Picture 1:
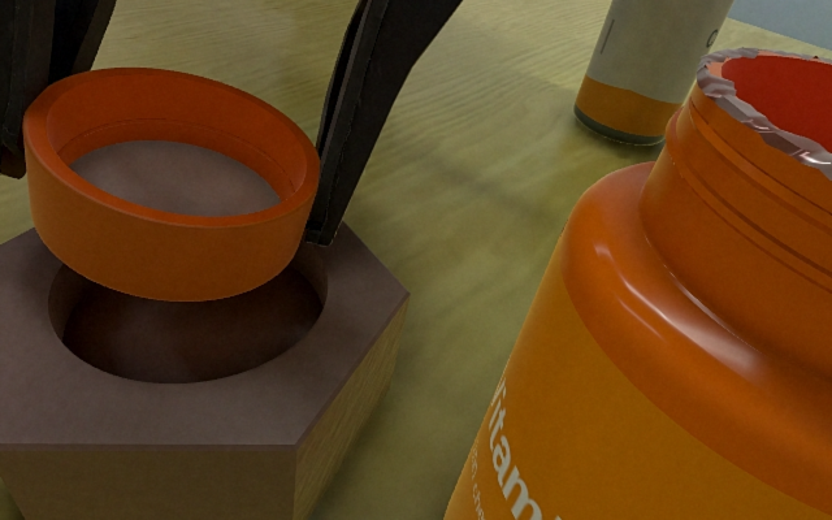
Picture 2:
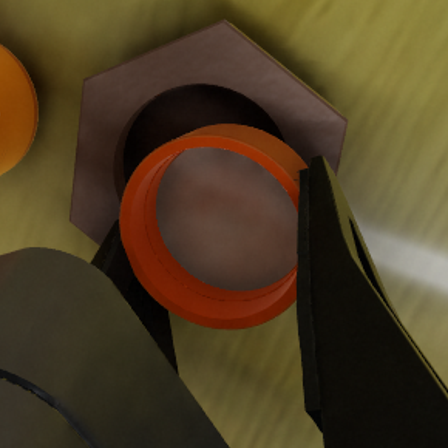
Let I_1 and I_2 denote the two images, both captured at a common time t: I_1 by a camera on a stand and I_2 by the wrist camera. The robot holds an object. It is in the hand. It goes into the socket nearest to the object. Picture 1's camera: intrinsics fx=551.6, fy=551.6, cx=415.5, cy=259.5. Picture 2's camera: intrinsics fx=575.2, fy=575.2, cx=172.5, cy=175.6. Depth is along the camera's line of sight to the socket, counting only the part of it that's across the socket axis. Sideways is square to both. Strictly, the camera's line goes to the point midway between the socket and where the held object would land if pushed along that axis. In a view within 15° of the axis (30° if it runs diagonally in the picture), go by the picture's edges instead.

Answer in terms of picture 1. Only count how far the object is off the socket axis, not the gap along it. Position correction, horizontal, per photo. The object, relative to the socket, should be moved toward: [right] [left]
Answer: Right

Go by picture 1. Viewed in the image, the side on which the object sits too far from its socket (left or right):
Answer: Left

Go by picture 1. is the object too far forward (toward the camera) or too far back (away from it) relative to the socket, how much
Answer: too far back, 13 mm

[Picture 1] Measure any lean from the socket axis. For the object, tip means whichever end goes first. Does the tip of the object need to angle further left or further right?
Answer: Further right

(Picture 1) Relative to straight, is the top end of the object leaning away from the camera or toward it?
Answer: It leans 5 degrees toward the camera.
